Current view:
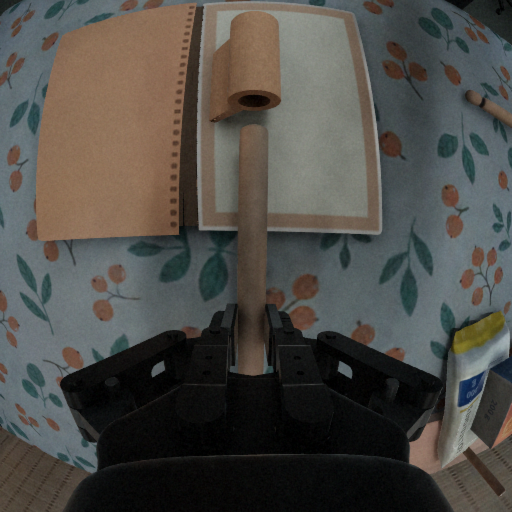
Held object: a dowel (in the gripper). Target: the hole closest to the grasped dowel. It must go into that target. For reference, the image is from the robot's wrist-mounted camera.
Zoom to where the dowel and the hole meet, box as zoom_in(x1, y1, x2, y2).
zoom_in(160, 60, 350, 250)
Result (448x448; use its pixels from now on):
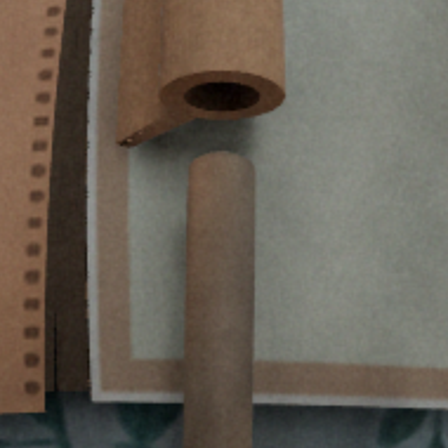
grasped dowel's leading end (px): (222,155)
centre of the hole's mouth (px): (222,97)
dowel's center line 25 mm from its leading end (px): (220,252)
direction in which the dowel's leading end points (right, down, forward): [0.02, -0.99, -0.14]
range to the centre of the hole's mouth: 16.0 cm
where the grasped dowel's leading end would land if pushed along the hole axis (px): (222,100)
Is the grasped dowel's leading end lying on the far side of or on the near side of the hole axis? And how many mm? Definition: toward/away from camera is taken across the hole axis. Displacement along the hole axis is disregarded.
2 mm to the far side
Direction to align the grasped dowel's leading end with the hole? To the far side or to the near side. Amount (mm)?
2 mm to the near side
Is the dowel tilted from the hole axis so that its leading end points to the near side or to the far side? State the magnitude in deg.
1.6 degrees to the far side
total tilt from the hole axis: 1.8 degrees
